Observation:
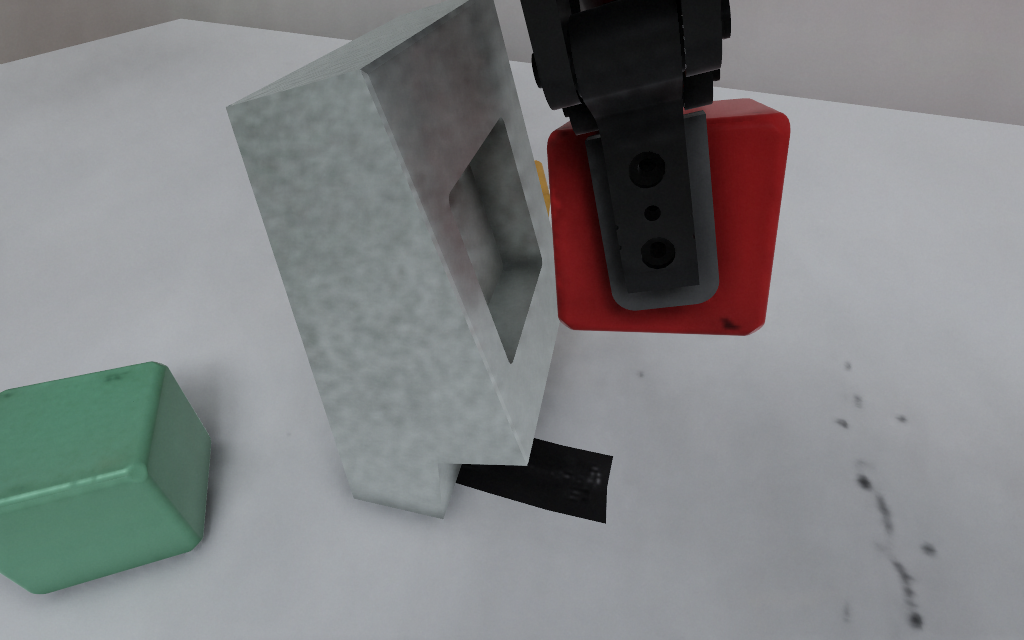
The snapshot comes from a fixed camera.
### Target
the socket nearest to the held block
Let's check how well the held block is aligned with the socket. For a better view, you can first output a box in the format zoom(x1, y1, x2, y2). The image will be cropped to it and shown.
zoom(430, 0, 940, 510)
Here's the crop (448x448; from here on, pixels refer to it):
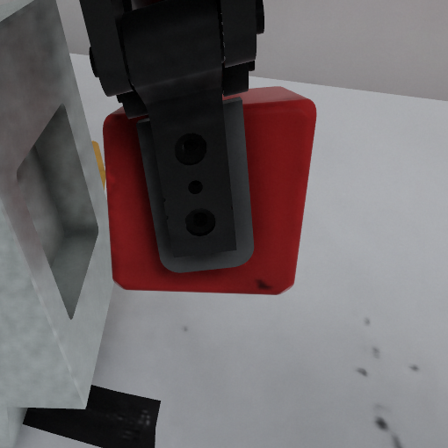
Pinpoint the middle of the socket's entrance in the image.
(67, 208)
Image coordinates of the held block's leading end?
(121, 188)
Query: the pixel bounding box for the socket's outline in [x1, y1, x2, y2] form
[14, 100, 99, 323]
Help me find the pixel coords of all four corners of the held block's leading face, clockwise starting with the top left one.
(99, 117), (129, 99), (134, 233), (111, 291)
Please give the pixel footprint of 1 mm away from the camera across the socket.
1.0
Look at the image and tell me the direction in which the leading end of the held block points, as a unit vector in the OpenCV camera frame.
[-0.96, -0.03, 0.28]
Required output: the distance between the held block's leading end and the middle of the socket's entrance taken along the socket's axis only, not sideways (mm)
18.5 mm
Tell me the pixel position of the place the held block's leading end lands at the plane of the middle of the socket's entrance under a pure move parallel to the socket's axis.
(65, 196)
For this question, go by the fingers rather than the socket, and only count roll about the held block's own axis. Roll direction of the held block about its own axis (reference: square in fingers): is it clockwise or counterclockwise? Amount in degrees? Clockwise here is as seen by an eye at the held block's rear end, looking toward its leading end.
clockwise, 0.4 degrees
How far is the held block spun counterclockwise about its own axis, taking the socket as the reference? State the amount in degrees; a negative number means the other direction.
-13.7
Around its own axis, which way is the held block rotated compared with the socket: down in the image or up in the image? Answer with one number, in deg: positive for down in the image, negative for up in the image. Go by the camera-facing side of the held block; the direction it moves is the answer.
-13.7
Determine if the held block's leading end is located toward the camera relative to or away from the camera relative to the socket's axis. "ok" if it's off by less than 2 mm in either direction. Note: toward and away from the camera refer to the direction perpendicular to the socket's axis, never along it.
ok
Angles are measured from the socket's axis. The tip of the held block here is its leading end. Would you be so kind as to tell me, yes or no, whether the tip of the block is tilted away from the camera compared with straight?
No
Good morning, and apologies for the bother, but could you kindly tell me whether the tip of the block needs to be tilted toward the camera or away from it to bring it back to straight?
Away
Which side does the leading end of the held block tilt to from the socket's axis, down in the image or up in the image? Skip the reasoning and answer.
up
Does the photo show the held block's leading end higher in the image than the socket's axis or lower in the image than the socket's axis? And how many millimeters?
higher, 4.0 mm
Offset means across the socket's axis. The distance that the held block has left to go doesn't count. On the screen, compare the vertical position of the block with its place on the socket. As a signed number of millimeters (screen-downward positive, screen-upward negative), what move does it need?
+4.0 mm
